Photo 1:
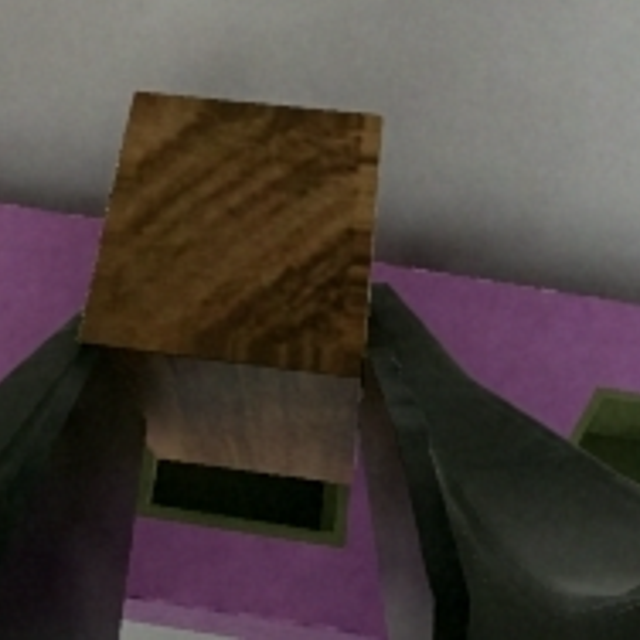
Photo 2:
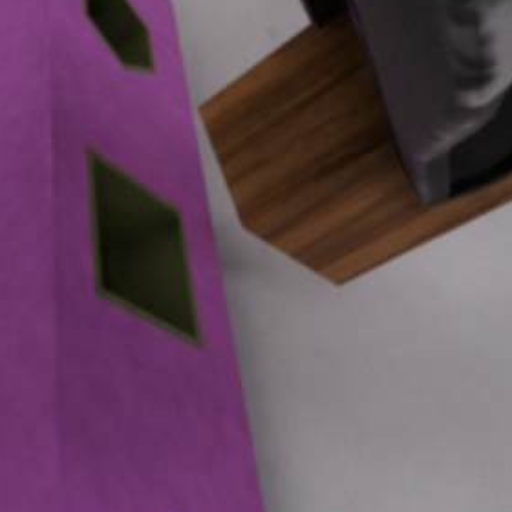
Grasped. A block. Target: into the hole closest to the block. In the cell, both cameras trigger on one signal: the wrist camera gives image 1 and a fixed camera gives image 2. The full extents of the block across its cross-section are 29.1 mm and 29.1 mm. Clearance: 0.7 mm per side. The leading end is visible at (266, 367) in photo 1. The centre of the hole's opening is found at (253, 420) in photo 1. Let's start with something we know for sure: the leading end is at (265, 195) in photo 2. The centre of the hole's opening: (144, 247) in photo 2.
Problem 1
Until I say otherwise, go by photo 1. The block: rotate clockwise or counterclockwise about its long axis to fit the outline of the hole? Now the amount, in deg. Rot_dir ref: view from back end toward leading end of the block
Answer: 0°
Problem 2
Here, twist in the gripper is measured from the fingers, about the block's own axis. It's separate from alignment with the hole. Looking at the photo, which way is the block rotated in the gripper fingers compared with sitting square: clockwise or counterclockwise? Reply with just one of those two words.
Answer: clockwise
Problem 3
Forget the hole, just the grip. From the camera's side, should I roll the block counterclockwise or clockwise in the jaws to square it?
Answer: counterclockwise
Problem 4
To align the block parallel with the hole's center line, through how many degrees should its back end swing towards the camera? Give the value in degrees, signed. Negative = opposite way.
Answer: -5
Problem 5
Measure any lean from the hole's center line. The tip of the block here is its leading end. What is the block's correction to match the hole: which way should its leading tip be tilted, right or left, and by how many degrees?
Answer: Left, 7 degrees
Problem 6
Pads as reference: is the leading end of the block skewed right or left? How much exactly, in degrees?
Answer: 0°
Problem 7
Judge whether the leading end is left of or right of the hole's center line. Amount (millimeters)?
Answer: Left, 0.3 mm
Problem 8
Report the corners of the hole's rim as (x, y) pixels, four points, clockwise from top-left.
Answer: (179, 318), (348, 345), (334, 533), (147, 503)
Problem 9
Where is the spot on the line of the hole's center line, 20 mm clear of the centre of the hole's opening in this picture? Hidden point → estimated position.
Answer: (263, 383)
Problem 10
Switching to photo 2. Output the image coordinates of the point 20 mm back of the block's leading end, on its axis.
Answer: (368, 132)
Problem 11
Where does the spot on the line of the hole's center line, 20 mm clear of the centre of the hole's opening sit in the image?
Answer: (231, 210)
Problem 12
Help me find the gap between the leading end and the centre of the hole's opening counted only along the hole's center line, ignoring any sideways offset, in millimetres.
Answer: 26.8 mm
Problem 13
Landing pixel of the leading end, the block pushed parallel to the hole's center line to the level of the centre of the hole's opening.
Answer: (144, 246)
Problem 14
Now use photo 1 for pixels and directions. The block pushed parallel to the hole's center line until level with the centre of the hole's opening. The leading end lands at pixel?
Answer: (251, 418)
